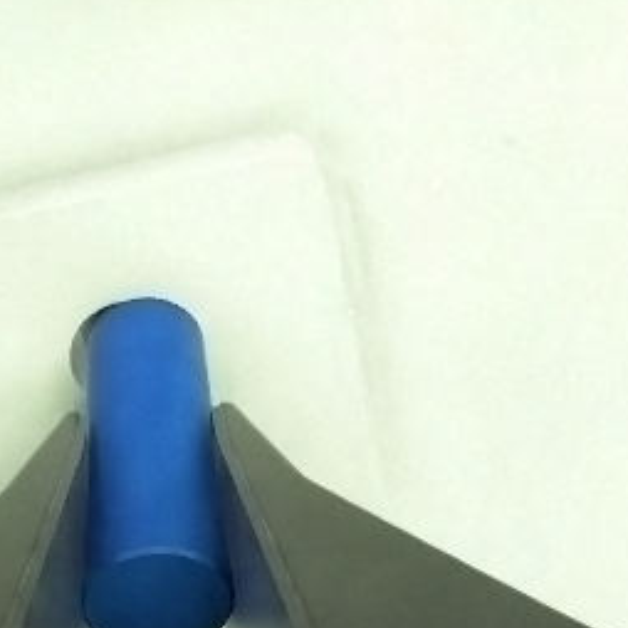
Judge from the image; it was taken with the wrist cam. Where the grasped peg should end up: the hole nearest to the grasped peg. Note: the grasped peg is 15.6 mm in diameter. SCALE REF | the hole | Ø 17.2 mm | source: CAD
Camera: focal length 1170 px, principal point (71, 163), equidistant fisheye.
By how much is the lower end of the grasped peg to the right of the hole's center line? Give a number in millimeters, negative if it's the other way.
1.7
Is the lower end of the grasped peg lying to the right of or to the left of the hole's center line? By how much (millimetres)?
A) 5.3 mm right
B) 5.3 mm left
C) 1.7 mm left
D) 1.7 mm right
D
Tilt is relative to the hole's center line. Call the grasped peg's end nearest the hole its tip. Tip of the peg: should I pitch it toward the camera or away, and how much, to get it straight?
Away, 8°
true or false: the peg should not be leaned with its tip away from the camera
false
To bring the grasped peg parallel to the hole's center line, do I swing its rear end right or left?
Left
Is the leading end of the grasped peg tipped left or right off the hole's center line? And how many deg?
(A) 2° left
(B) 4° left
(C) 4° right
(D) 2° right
B
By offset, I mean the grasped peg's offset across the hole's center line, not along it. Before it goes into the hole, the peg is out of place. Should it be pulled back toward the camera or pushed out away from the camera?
Pushed out
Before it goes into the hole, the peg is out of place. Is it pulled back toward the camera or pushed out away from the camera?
Pulled back
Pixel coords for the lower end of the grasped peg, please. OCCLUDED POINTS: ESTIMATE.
(145, 345)
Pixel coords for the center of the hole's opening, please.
(131, 359)
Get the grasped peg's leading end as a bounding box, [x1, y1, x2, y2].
[88, 295, 203, 392]
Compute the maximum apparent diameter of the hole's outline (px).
124
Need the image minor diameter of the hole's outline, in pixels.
111
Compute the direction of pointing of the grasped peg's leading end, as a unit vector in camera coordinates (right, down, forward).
[0.03, -0.40, 0.92]
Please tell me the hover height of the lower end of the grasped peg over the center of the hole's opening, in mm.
4.2
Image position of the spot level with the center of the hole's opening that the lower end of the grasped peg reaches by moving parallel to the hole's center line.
(146, 333)
